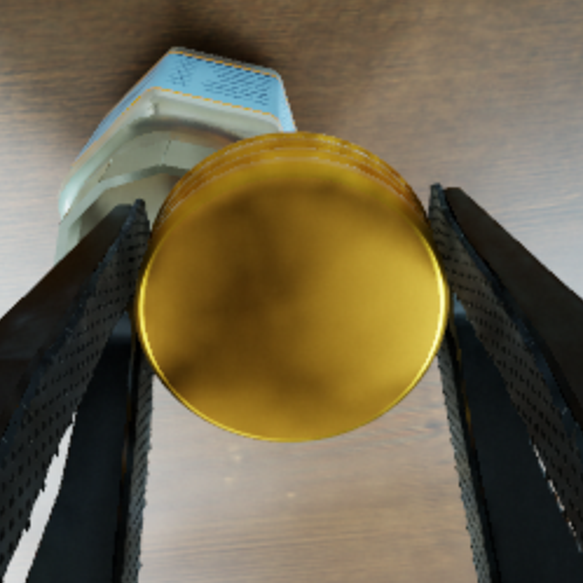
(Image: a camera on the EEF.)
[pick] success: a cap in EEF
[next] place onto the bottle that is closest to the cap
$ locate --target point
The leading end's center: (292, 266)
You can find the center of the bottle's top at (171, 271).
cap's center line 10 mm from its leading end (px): (293, 307)
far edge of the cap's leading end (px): (273, 388)
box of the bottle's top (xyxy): [54, 165, 288, 365]
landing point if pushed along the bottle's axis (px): (292, 248)
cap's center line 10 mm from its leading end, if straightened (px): (292, 313)
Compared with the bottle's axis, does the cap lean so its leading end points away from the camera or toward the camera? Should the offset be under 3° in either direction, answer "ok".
away
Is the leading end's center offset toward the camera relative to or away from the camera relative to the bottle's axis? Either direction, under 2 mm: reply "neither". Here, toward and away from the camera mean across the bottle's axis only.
toward
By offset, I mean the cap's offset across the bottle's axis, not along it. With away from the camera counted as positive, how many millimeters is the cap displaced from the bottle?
-6.1 mm
